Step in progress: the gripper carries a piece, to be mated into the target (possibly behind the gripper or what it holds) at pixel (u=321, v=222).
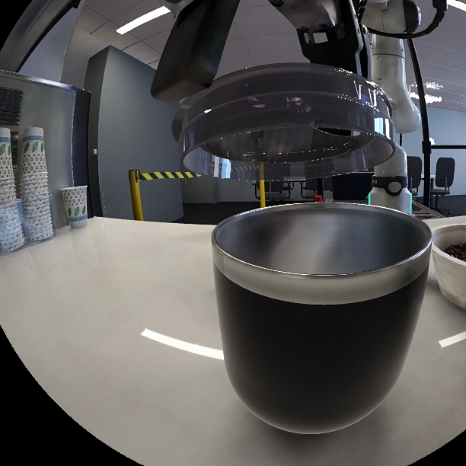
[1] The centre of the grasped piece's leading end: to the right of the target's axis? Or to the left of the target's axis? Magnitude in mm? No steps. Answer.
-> 11.7 mm left
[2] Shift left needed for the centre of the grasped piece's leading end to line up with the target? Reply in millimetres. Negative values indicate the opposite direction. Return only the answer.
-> -11.7
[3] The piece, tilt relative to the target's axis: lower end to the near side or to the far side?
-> Near side
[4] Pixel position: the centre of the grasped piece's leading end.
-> [288, 167]
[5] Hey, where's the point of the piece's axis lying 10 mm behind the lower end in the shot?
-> [287, 140]
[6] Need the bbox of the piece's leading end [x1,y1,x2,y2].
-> [179, 129, 396, 181]
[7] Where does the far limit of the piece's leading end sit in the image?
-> [294, 180]
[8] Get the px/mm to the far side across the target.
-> 0.8
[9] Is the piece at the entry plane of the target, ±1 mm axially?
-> No
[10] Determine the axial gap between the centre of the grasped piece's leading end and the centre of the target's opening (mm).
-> 20.5
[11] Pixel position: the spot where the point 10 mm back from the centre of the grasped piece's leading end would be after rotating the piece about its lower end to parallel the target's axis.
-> [287, 139]
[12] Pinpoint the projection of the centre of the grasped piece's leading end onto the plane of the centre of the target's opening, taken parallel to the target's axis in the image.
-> [290, 224]
